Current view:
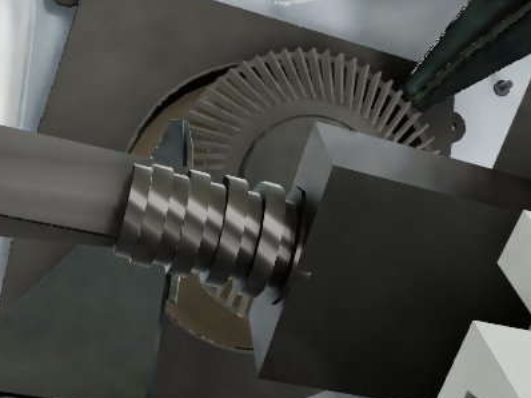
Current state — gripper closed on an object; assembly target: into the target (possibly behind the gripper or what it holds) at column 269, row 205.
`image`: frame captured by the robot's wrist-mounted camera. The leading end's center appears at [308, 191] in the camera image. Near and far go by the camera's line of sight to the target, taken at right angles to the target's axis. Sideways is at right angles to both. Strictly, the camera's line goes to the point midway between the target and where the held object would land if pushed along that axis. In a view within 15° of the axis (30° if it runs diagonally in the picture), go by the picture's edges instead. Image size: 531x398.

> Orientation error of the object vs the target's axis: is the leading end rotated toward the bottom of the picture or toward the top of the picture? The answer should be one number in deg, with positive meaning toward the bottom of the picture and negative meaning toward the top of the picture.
-2
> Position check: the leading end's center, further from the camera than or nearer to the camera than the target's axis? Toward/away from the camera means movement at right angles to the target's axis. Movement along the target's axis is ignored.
further
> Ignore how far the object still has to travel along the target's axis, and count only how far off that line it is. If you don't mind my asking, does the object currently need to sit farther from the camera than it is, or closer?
closer
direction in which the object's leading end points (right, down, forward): [-0.31, 0.09, 0.95]
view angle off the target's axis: 14 degrees
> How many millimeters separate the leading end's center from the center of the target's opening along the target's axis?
Unclear when looking along the axis: about 0 to 5 mm. A side view would help.
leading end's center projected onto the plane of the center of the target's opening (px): [305, 193]
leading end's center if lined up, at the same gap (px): [271, 203]
